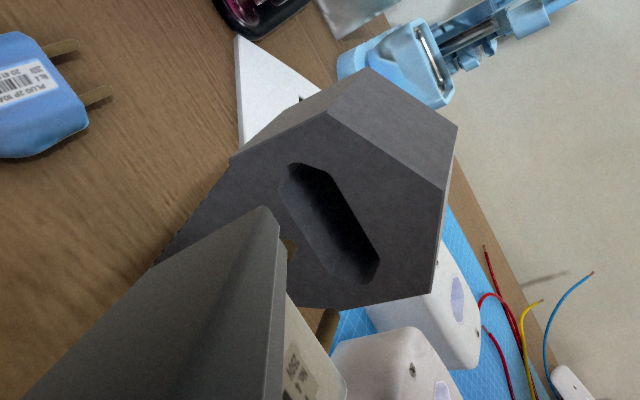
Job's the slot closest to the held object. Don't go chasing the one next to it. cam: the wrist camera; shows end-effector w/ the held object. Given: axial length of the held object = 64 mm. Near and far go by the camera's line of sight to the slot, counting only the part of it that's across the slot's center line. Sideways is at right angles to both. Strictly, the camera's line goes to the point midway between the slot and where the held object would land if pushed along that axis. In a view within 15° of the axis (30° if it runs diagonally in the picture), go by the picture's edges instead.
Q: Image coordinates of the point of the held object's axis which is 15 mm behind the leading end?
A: x=291, y=323

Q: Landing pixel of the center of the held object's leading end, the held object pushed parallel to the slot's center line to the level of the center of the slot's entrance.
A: x=336, y=231

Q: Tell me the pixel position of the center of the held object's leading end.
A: x=312, y=278

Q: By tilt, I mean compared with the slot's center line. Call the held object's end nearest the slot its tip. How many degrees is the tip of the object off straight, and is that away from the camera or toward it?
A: 8°, away from the camera

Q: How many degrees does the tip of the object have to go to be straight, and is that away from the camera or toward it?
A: 8°, toward the camera

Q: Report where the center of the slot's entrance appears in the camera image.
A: x=329, y=227

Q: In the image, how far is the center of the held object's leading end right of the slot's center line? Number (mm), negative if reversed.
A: 2.2

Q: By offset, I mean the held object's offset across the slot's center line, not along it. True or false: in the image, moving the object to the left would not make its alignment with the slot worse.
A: True

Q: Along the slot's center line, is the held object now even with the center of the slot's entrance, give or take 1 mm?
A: No
